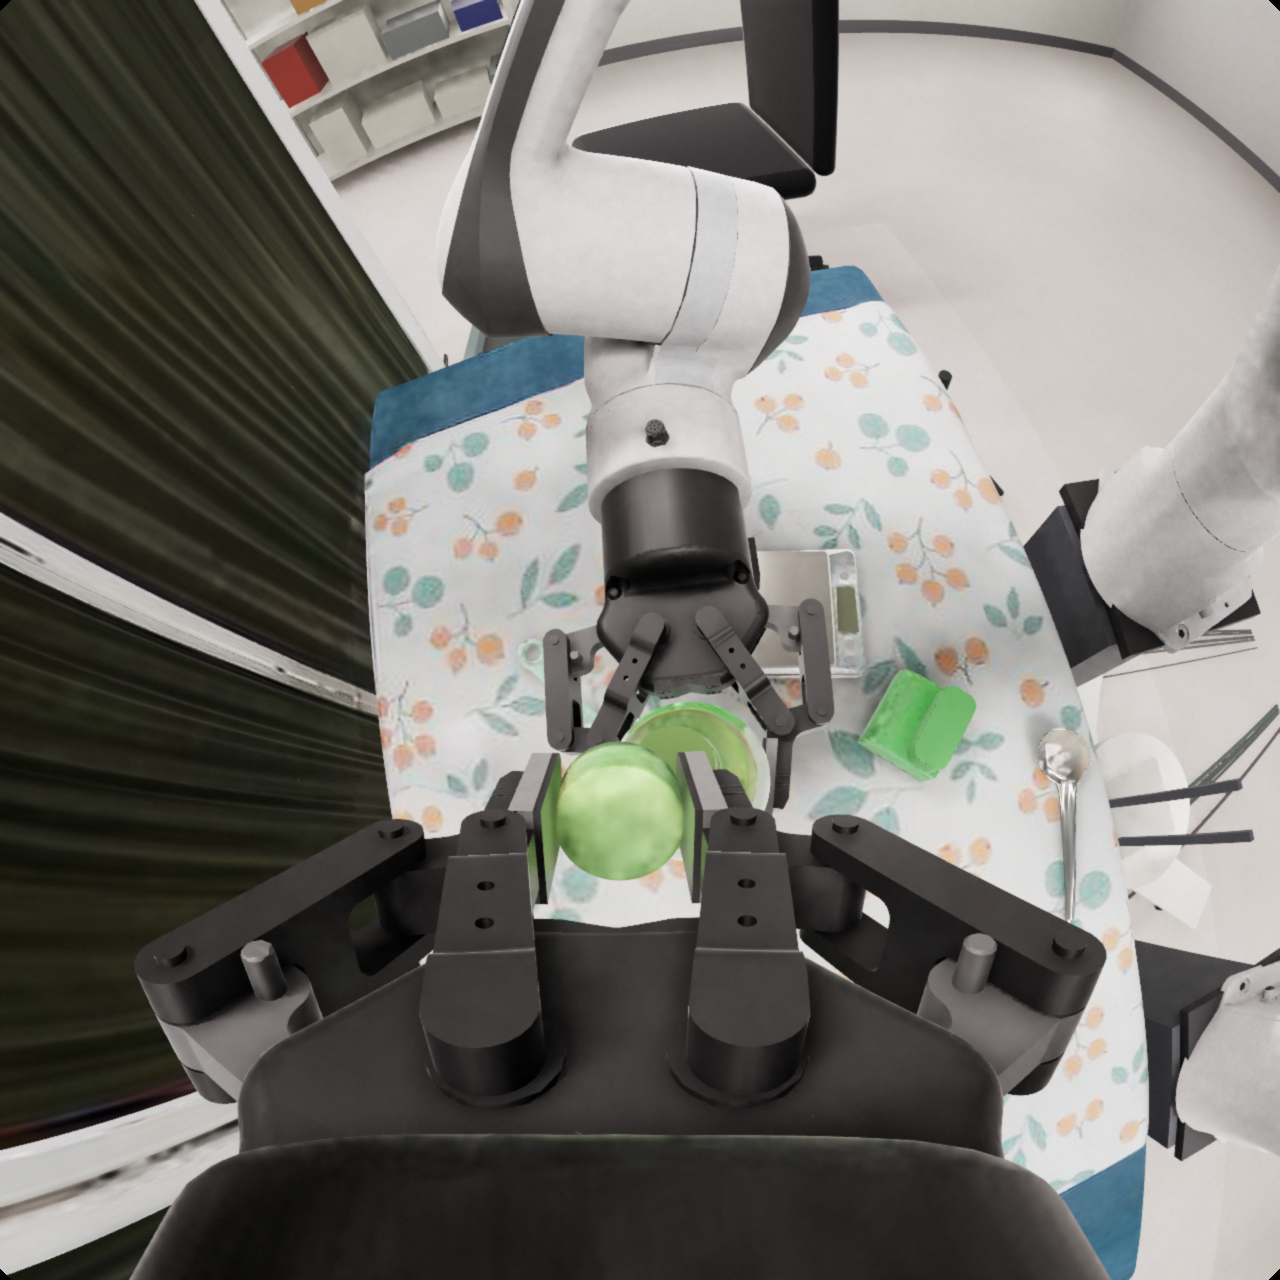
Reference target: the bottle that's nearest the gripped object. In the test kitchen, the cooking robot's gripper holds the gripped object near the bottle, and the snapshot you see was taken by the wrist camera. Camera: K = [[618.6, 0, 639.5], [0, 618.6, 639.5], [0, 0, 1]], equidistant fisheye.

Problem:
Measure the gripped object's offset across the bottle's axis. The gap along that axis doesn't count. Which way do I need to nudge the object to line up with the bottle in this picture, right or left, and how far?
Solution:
Right, 10 mm
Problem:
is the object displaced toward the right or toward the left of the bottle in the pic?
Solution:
toward the left
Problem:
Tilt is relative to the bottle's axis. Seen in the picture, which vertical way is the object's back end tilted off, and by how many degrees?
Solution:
Down, 25°
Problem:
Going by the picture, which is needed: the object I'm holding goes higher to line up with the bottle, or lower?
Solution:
higher
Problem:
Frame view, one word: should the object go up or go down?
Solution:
up
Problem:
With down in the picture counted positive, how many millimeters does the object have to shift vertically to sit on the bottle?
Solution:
-11 mm
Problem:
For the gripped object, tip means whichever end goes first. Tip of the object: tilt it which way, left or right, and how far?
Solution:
11° to the right
